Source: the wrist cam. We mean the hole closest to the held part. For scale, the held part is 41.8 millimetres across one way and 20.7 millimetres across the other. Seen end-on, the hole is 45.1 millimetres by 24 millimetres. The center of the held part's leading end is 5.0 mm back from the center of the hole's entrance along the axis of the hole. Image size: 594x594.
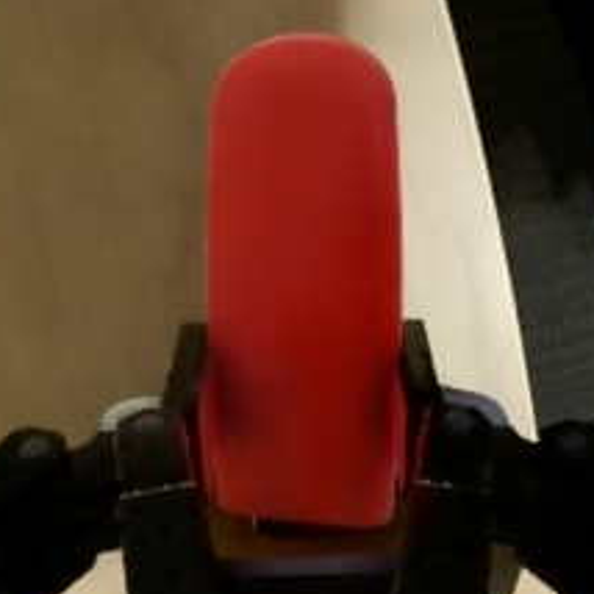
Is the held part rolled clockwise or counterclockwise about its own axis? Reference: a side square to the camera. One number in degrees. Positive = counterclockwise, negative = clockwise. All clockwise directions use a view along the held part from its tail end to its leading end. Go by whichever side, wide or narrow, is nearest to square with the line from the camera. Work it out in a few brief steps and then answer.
Across its leading end, its midline runs from (224, 485) to (393, 501)
Square to the camera, that would run from (222, 493) to (393, 492)
So it's rolled about 9° clockwise
So: -9
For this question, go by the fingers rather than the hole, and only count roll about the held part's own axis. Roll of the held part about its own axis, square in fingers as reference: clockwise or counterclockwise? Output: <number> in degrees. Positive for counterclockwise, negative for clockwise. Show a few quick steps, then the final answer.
Across its leading end, its midline runs from (224, 485) to (393, 501)
Square in the fingers, that would run from (222, 494) to (393, 492)
So it's rolled about 9° clockwise
So: -9
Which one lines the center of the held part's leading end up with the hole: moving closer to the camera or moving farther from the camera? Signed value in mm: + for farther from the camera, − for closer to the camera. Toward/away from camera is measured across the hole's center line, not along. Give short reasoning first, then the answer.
Leading end at (307, 493), hole at (342, 501)
Gap along the axis ≈ 5.0 mm
Pushed straight in, it lands at (307, 507)
Its miss has a component of 6.8 px closer to the camera
Scale that way ≈ 2.87 px/mm
Offset = 6.8 / 2.87 = 2.4 mm
So: 2.4
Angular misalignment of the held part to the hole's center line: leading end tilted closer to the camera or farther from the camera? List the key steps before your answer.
If it were straight, the held part would be seen about 45° from end-on
It's seen about 49° from end-on
Its tail end leans 49 - 45 = 4° farther from the camera, so its leading end points closer to the camera
So: Closer
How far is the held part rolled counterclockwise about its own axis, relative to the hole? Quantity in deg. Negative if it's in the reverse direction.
-11
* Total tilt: 4°
